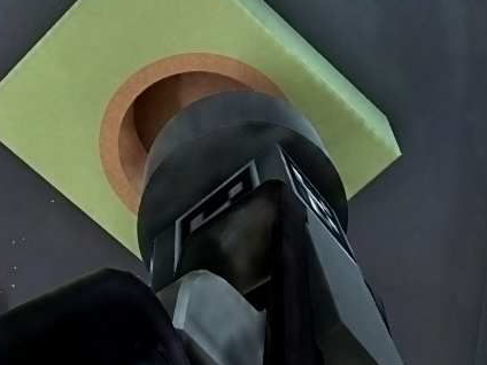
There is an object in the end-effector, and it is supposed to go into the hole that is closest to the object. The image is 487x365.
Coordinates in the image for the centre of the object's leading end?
[236, 178]
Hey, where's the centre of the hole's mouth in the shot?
[200, 149]
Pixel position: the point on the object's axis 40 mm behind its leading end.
[258, 299]
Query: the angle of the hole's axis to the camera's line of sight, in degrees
31°
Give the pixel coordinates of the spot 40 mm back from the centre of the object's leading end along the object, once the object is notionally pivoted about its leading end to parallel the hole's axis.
[223, 323]
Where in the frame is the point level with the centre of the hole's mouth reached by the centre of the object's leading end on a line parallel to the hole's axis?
[241, 131]
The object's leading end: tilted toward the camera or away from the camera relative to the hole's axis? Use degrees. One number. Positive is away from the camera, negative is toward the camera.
7
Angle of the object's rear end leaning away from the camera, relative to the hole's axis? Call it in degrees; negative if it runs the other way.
-7
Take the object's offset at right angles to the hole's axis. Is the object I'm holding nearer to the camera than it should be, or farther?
It's nearer than it should be.
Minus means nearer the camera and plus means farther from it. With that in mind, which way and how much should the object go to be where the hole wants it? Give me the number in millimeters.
+7.0 mm
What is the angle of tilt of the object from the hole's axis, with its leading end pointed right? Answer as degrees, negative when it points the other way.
-7
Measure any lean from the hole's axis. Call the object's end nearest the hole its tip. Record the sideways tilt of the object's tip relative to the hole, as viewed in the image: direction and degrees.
Left, 7°
